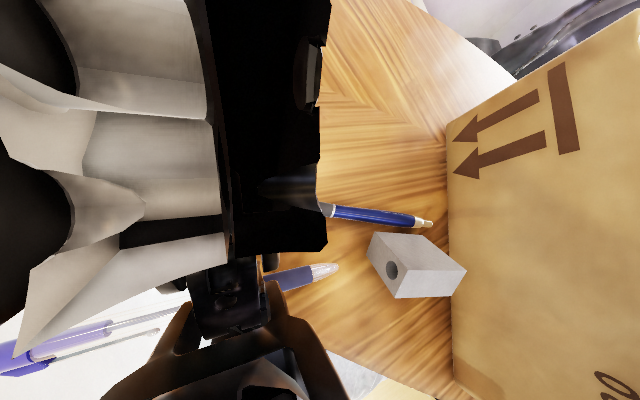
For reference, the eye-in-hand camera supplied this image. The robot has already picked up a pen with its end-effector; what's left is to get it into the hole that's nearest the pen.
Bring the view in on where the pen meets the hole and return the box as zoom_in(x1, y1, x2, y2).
zoom_in(260, 180, 460, 380)
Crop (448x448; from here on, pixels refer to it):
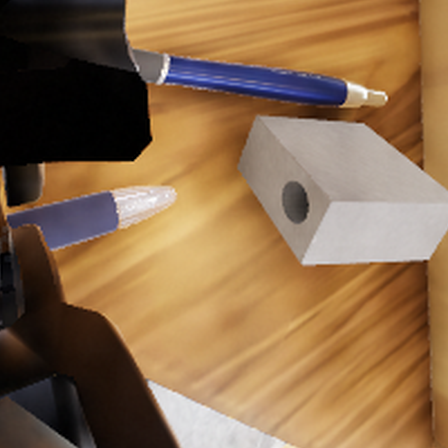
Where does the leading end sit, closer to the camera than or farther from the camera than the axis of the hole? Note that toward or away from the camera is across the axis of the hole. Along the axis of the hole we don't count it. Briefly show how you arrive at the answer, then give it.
Leading end at (172, 194), hole at (294, 201)
Gap along the axis ≈ 31.5 mm
Pushed straight in, it lands at (272, 195)
Its miss has a component of 21.4 px farther from the camera
Scale that way ≈ 2.21 px/mm
Offset = 21.4 / 2.21 = 9.7 mm
=> Farther
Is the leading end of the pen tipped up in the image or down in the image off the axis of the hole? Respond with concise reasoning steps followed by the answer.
Leading end at (172, 194)
30 mm back along its center line: (63, 222)
If it were straight, that would be at (61, 192)
The difference has a component of 30.4 px down in the image
At about 4.35 px/mm, that's 30.4 / 4.35 = 7.0 mm
Its rear end leans asin(7.0 / 30) = 13° that way, so its leading end points up in the image
=> Up
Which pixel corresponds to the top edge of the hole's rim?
(292, 180)
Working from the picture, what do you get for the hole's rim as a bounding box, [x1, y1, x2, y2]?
[281, 180, 308, 224]
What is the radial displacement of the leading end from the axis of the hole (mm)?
9.8 mm
